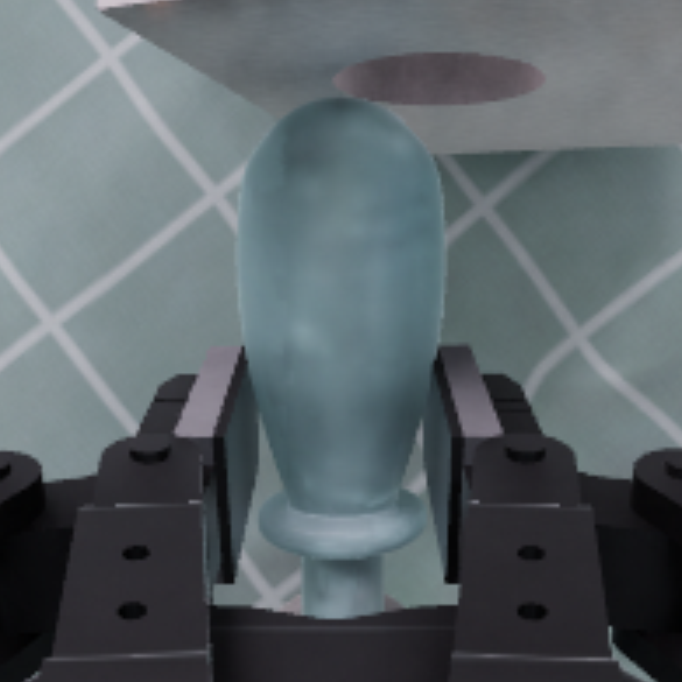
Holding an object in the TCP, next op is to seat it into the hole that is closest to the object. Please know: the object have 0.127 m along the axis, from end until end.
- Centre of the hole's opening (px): [439, 81]
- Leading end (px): [341, 96]
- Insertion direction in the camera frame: [0.00, -1.00, 0.09]
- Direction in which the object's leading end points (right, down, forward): [0.00, -1.00, -0.06]
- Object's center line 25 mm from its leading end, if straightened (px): [340, 261]
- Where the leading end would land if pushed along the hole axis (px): [341, 80]
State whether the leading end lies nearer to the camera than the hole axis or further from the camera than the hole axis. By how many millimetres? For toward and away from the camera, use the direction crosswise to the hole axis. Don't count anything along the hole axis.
1 mm nearer
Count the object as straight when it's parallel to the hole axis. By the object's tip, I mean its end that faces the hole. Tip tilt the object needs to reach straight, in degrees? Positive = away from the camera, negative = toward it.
+9°
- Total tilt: 9°
